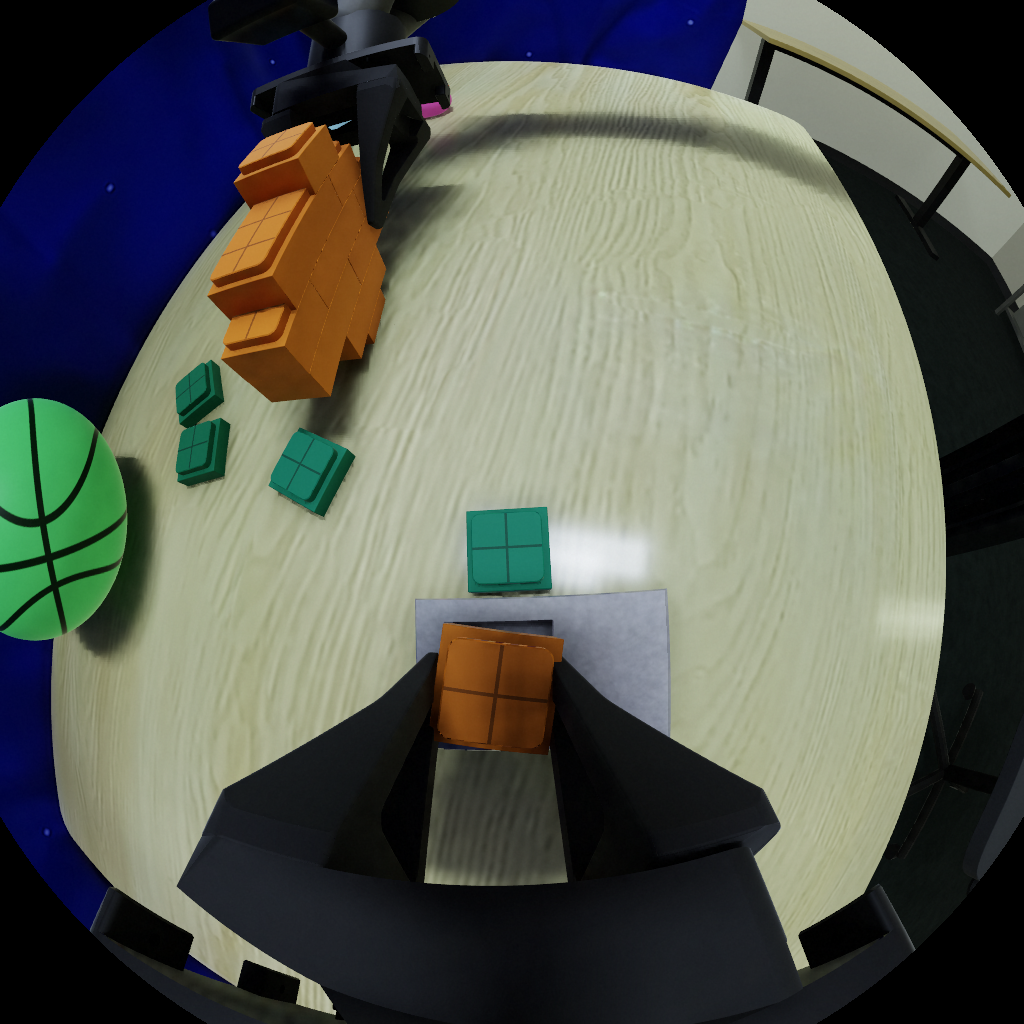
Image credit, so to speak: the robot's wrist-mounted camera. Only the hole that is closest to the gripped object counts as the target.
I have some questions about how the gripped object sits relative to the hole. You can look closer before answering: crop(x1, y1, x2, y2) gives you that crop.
crop(400, 570, 600, 770)
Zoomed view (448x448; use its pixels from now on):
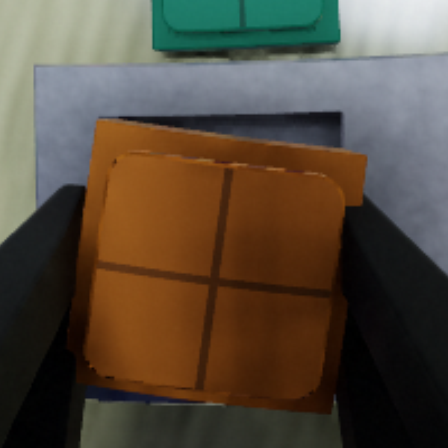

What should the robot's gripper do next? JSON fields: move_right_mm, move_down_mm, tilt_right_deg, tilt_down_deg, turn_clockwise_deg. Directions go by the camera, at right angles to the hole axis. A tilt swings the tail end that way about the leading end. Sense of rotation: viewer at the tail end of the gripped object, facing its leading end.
{"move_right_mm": 0.4, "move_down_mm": -0.5, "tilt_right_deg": -6, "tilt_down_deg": 2, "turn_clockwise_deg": -9}
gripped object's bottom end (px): (214, 249)
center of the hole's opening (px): (222, 237)
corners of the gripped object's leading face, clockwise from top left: (113, 118), (345, 148), (314, 372), (83, 342)
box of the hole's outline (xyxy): [97, 110, 349, 352]
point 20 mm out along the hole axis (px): (206, 263)
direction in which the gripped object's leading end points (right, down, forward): [-0.04, 0.26, 0.96]

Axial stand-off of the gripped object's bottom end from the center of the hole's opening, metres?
Hard to tell when looking along the axis: about 0.0050 to 0.0190 m. A look from the side would settle it.
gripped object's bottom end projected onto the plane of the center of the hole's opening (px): (219, 240)
